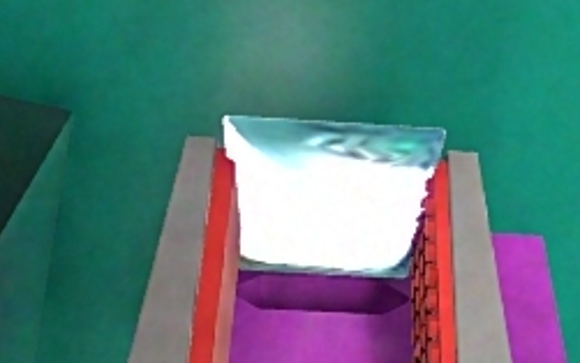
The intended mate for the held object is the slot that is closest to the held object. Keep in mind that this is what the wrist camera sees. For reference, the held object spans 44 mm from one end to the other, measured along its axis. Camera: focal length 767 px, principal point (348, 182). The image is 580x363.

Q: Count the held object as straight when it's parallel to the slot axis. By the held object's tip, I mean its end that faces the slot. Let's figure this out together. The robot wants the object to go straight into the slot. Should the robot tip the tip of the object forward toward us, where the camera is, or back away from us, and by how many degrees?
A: Forward toward us, 6 degrees.
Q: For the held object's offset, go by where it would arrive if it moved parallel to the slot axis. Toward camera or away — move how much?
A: 4 mm toward the camera.
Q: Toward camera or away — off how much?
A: 4 mm away from the camera.
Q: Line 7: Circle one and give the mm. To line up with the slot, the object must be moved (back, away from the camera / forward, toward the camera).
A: Forward, toward the camera, 4 mm
